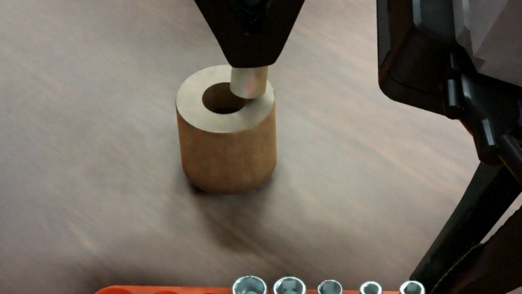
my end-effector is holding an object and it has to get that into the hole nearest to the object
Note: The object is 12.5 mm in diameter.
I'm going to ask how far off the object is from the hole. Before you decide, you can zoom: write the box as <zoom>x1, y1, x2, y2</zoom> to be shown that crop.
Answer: <zoom>150, 30, 310, 190</zoom>
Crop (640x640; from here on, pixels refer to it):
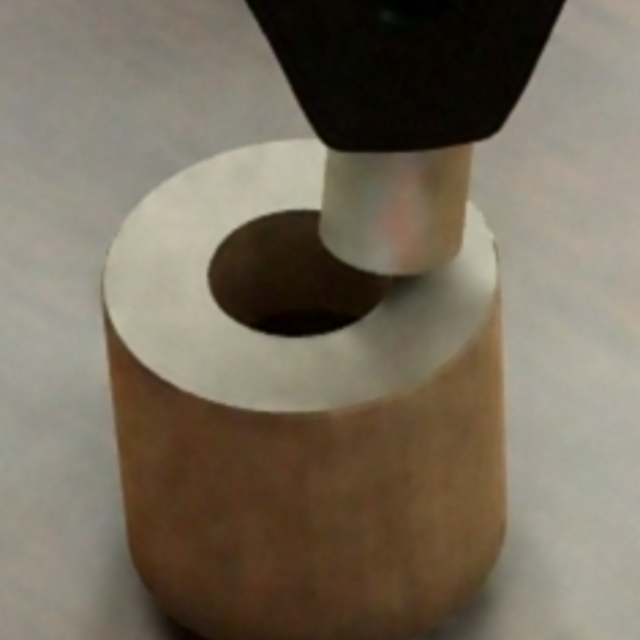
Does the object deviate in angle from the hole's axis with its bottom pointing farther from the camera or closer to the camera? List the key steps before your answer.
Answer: If it were straight, the object would be seen about 46° from end-on
It's seen about 59° from end-on
Its upper end leans 59 - 46 = 13° farther from the camera, so its bottom points closer to the camera
Final answer: closer
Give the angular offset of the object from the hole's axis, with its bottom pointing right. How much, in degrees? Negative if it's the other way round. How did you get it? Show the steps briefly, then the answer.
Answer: Bottom at [390, 241]
10 mm back along its center line: [401, 140]
If it were straight, that would be at [386, 155]
The difference has a component of 16.0 px right
At about 11.77 px/mm, that's 16.0 / 11.77 = 1.4 mm
Its upper end leans asin(1.4 / 10) = 8° that way, so its bottom points left
Final answer: -8
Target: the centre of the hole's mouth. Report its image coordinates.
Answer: [300, 272]
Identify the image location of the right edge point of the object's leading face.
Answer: [462, 245]
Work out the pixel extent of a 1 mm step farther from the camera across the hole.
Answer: 8.0
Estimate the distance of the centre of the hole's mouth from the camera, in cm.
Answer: 44.4 cm
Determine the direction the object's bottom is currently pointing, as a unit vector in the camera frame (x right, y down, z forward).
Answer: [-0.10, 0.83, 0.55]
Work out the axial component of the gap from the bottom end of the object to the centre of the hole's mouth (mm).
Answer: 3.3
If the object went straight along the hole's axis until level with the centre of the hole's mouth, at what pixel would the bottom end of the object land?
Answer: [391, 268]
